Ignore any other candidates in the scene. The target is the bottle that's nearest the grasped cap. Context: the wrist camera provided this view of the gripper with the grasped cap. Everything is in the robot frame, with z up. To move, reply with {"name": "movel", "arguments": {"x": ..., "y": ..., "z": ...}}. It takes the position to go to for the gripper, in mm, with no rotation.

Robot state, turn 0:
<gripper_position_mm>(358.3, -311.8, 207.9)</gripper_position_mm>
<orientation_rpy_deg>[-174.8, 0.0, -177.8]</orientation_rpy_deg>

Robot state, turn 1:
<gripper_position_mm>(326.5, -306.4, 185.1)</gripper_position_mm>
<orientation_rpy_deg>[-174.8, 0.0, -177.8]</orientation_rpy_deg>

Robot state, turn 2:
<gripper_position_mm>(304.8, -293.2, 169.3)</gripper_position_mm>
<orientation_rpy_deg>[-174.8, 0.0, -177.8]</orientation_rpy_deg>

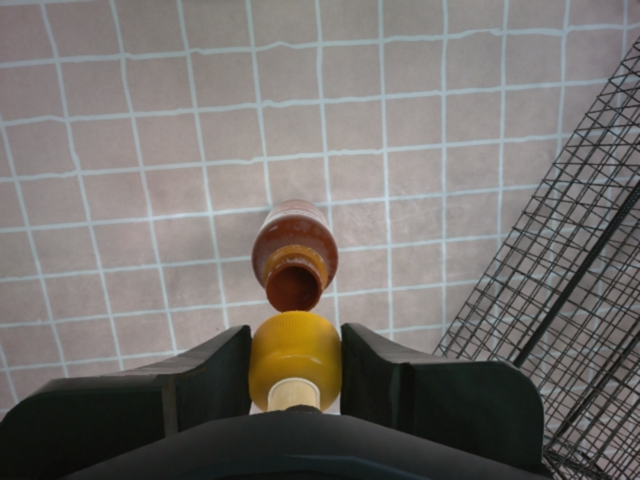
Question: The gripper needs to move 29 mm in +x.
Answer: {"name": "movel", "arguments": {"x": 333.8, "y": -293.2, "z": 169.3}}
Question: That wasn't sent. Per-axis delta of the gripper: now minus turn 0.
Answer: (-53.5, 18.6, -38.6)
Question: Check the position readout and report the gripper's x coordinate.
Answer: 304.8 mm
